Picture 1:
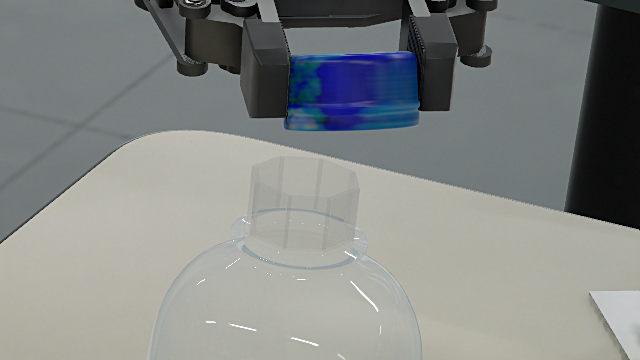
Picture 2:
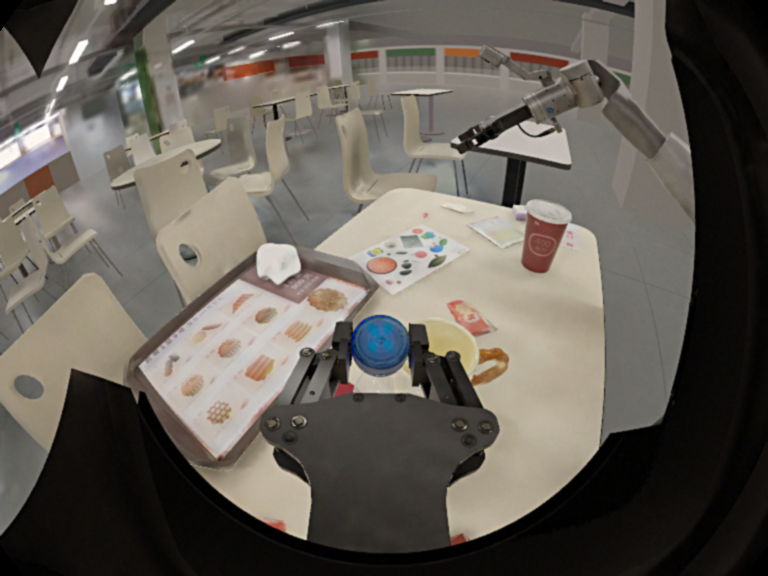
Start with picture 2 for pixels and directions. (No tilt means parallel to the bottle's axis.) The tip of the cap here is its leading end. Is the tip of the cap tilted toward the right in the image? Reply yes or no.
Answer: no

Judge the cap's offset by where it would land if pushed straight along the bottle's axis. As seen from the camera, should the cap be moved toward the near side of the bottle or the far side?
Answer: far

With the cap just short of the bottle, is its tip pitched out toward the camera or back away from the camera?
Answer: Back away from the camera

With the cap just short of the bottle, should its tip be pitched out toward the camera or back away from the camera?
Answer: Out toward the camera

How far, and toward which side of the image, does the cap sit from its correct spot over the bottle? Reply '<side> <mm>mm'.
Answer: left 9.8mm
